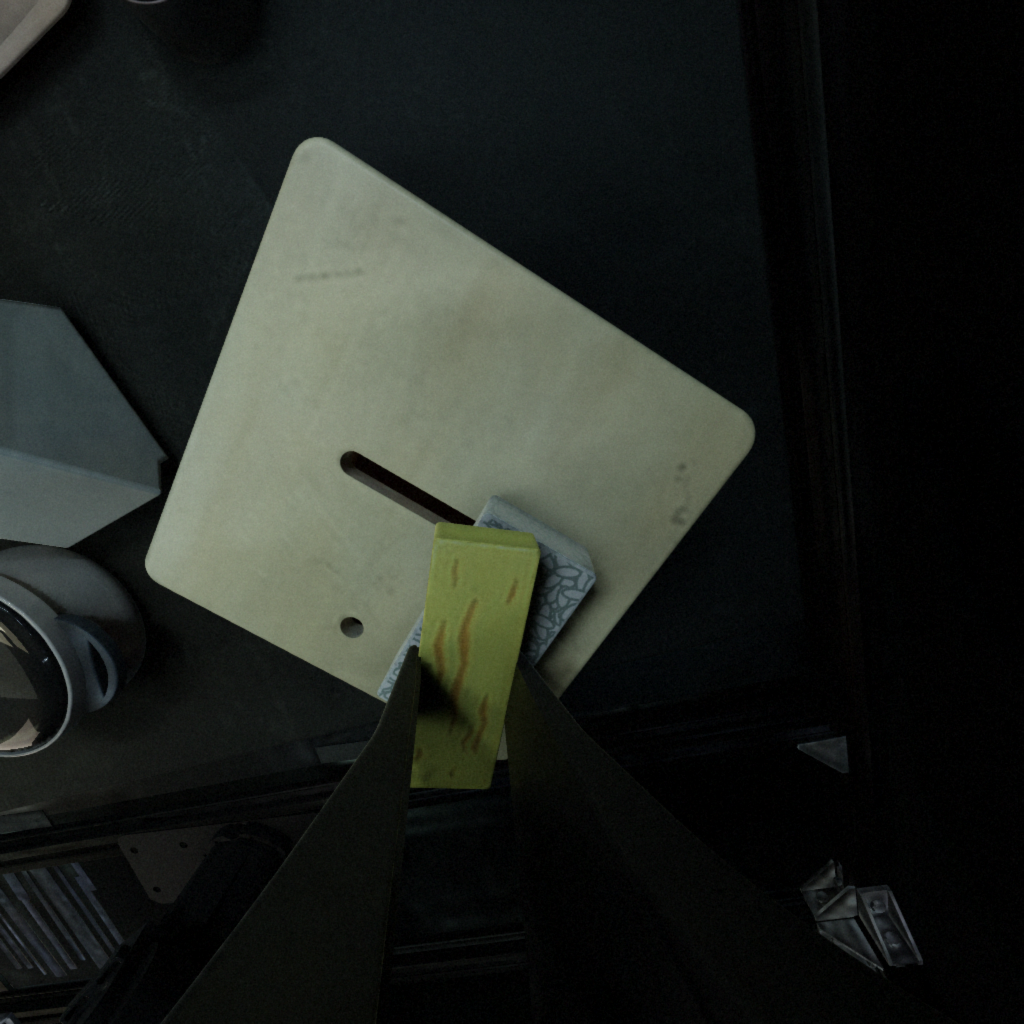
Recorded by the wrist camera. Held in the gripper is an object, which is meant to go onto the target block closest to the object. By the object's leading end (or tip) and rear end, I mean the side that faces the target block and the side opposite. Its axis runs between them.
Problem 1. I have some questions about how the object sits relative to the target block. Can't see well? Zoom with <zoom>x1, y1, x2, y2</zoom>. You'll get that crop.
<zoom>260, 400, 690, 830</zoom>
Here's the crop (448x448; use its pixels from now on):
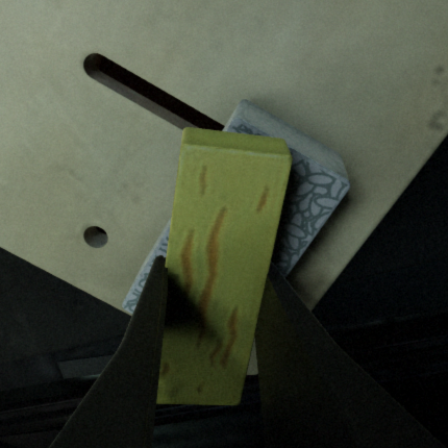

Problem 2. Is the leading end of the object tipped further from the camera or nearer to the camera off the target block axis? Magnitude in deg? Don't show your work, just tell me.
nearer, 1 degree

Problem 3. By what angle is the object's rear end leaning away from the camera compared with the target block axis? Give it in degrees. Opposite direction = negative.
1

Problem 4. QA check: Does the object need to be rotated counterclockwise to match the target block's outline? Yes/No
No

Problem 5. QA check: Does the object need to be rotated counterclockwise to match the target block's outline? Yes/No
No

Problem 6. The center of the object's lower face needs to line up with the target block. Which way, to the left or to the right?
right

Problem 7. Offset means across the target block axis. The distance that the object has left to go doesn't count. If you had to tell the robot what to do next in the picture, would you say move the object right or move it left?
I'd say move it right.

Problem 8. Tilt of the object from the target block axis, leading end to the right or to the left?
left
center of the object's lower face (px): (213, 263)
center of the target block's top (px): (229, 252)
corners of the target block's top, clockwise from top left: (235, 120), (350, 186), (223, 363), (121, 310)
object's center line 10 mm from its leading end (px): (214, 288)
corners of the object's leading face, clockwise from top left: (183, 125), (286, 138), (237, 372), (151, 369)
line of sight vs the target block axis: 33 degrees
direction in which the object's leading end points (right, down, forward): [-0.12, -0.33, 0.94]
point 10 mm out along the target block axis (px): (224, 273)
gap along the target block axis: 6.8 mm
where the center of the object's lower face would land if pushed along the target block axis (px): (217, 249)
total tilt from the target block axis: 10 degrees
